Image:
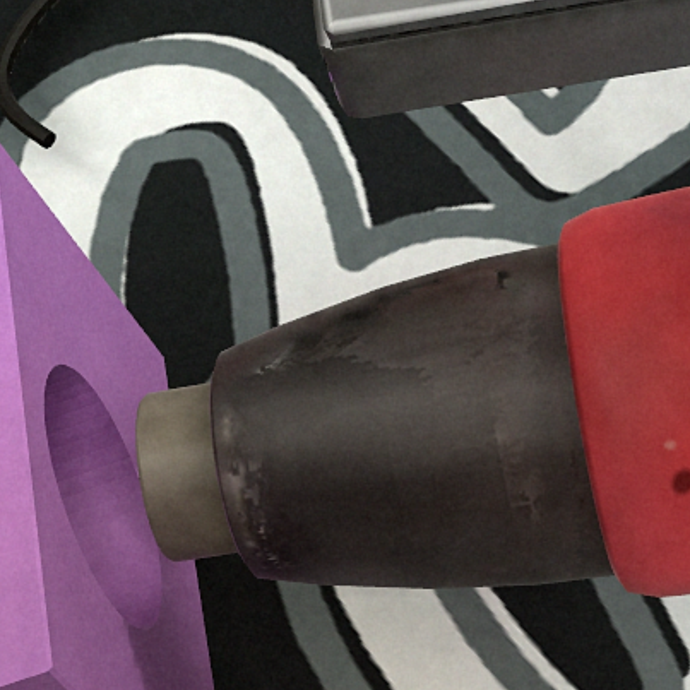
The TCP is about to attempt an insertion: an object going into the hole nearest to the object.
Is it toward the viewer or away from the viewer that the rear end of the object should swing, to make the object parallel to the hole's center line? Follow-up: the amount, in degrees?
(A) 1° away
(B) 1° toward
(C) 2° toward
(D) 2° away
C
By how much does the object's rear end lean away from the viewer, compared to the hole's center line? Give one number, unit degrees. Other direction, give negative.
2
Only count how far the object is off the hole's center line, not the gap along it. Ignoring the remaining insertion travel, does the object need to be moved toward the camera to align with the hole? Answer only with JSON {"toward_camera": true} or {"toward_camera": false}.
{"toward_camera": false}
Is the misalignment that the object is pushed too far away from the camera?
No
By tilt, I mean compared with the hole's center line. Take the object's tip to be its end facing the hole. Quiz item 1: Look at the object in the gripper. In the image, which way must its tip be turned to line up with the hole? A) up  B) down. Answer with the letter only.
B
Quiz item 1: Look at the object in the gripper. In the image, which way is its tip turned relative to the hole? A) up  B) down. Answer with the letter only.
A
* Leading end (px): (158, 478)
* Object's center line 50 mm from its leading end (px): (420, 435)
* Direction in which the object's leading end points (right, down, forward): [-0.96, 0.17, 0.21]
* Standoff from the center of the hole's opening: 11.9 mm
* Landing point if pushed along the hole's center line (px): (100, 498)
